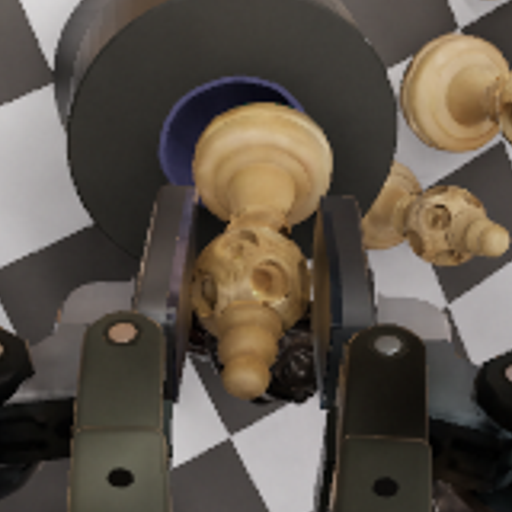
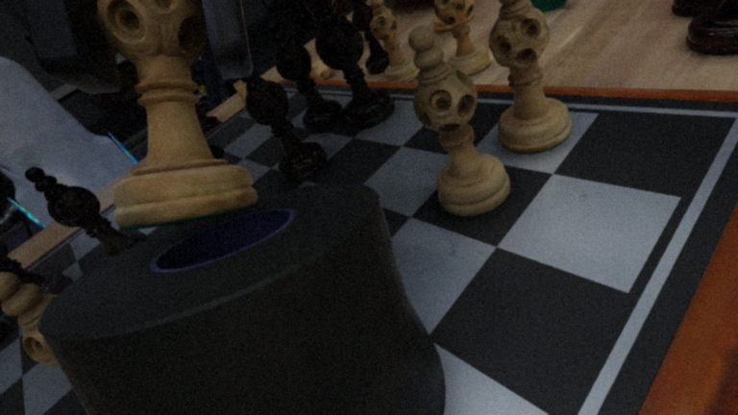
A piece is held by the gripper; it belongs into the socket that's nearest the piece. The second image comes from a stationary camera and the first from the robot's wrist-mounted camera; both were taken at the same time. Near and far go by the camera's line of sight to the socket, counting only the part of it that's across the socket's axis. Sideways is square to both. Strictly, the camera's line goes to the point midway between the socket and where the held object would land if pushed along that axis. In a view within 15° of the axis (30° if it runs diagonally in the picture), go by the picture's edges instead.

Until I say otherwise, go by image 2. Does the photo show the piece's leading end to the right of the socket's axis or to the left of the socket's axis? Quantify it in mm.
left, 5.0 mm
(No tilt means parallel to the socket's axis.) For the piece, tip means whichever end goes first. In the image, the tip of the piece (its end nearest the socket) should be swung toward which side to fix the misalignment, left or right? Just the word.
right
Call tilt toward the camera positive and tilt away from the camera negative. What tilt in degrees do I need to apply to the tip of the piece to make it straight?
-5°
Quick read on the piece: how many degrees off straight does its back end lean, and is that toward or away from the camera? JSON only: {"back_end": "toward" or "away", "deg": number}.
{"back_end": "away", "deg": 5}
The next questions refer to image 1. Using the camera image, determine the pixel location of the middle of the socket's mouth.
x=235, y=145
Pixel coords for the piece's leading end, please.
x=262, y=157
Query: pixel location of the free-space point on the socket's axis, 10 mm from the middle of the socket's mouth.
x=240, y=166
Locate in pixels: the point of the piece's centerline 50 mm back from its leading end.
x=253, y=316
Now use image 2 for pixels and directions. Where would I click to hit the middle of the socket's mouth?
x=226, y=236
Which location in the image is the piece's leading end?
x=192, y=215
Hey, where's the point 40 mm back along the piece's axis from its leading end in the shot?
x=154, y=30
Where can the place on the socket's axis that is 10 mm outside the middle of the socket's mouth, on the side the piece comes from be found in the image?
x=210, y=195
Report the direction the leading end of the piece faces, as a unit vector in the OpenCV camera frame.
[0.14, 0.98, 0.12]
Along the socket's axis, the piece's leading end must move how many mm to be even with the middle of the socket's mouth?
7.0 mm
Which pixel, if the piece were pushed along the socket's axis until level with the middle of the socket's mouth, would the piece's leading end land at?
x=204, y=244
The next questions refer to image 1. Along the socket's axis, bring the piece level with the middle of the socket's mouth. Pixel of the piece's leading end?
x=258, y=143
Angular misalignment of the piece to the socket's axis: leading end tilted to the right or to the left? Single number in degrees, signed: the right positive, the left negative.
+11
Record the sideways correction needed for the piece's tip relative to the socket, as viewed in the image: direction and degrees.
Left, 11°
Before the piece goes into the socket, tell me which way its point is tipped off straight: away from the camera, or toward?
Toward
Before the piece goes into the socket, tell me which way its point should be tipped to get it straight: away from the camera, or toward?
Away
